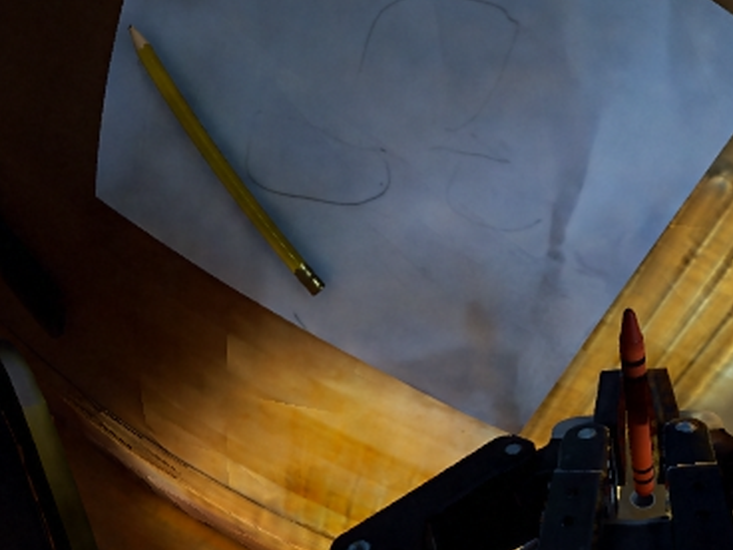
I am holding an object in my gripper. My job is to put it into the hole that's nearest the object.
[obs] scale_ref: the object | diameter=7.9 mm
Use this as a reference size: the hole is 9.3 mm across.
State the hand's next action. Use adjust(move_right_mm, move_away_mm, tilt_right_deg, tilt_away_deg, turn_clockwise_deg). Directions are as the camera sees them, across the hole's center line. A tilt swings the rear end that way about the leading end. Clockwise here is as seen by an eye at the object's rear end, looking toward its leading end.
adjust(0.0, 1.9, 8, 3, 0)
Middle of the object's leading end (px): (644,489)
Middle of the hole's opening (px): (642,499)
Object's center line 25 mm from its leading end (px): (640,448)
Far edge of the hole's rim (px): (644,490)
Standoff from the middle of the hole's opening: 8.9 mm
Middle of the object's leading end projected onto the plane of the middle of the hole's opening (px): (642,502)
